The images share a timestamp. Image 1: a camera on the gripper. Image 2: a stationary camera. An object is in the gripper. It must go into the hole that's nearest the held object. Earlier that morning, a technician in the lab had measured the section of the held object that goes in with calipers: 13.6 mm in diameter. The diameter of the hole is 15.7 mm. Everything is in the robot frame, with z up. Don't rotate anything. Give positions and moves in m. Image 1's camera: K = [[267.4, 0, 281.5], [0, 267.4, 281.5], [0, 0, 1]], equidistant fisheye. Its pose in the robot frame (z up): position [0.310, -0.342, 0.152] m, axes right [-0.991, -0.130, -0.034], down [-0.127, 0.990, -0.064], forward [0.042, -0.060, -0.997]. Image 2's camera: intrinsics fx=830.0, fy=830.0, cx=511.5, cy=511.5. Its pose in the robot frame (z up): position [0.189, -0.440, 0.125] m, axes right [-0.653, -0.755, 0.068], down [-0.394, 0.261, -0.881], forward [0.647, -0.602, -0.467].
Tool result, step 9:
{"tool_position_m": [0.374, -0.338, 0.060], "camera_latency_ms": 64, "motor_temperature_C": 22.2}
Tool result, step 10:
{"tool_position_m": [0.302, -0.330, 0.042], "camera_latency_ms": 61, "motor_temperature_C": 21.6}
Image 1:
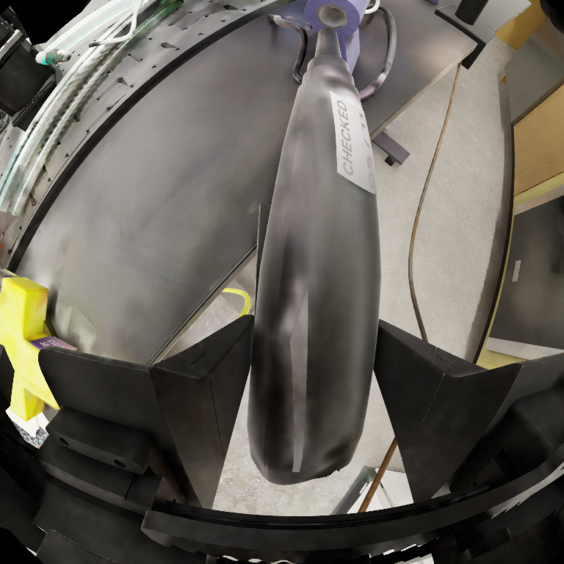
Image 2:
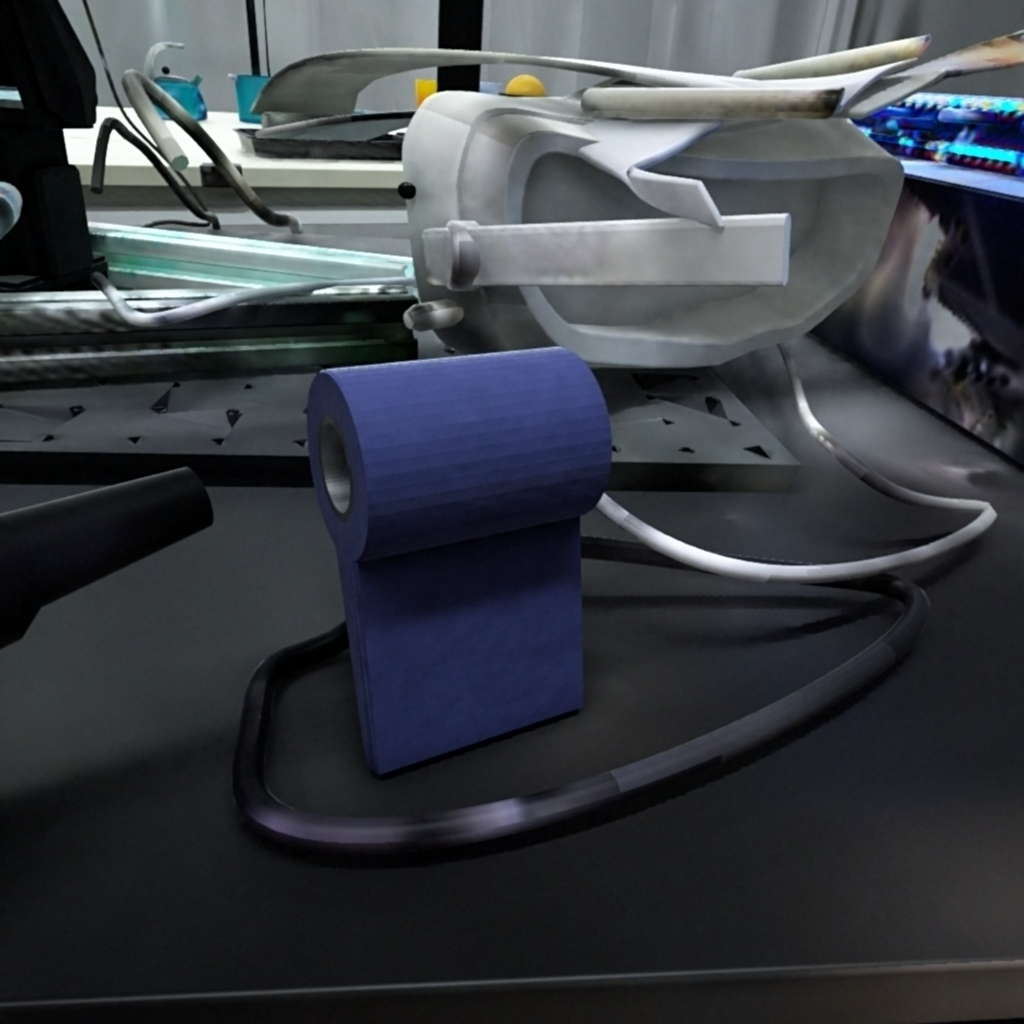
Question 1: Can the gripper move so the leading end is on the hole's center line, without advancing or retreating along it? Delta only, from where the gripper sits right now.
[0.003, -0.001, 0.000]

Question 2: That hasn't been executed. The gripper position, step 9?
[0.374, -0.338, 0.060]

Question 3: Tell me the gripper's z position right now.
0.042 m
